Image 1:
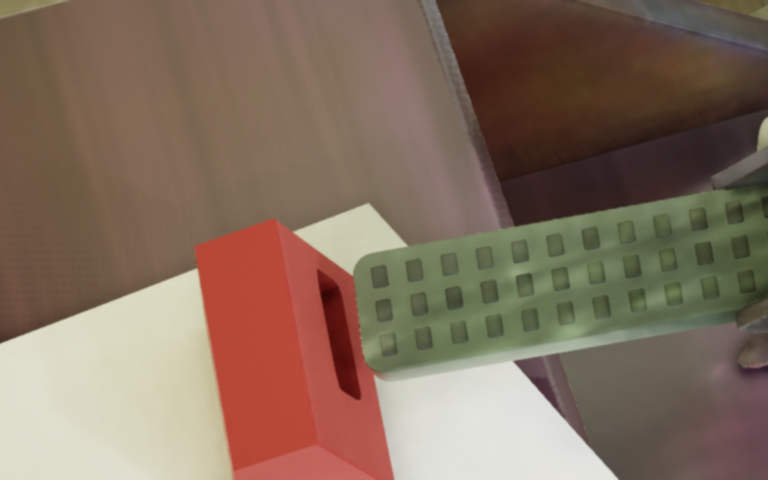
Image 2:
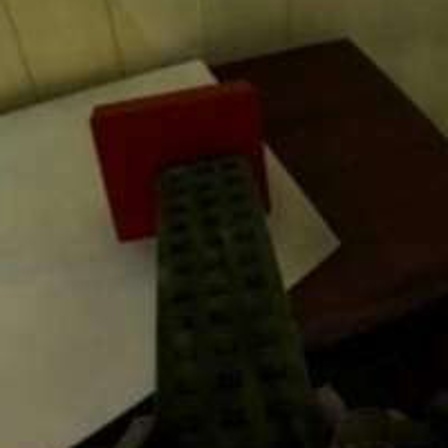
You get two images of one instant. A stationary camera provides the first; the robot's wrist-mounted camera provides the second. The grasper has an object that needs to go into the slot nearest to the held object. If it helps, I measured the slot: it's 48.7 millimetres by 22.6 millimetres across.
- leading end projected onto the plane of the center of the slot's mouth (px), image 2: (202, 166)
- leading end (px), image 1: (361, 321)
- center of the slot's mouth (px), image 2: (205, 177)
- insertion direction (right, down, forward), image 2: [-0.10, -0.31, 0.94]

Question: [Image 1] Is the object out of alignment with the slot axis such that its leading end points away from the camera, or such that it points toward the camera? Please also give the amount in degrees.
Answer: toward, 9°

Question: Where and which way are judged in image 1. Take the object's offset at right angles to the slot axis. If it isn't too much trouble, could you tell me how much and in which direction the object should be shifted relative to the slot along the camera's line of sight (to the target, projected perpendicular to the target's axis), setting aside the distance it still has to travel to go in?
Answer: 6.1 mm away from the camera
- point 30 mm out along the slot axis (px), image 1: (412, 310)
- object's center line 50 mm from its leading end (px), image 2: (213, 238)
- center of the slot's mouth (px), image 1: (339, 335)
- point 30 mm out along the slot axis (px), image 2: (212, 200)
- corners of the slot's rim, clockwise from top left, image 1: (315, 266), (339, 284), (363, 403), (338, 388)

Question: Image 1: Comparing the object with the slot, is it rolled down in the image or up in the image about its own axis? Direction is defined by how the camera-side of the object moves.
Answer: down

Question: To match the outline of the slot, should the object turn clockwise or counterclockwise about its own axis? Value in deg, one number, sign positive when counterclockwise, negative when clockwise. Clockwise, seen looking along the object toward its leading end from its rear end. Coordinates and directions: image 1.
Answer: -3
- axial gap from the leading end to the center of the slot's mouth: 12.0 mm
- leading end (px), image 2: (205, 174)
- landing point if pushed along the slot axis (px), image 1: (332, 331)

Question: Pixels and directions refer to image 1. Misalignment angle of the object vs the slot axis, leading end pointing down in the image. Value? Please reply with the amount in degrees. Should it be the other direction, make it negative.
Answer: -9

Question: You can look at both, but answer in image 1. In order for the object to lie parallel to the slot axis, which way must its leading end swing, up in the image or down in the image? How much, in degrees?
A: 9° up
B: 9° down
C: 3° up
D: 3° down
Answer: B
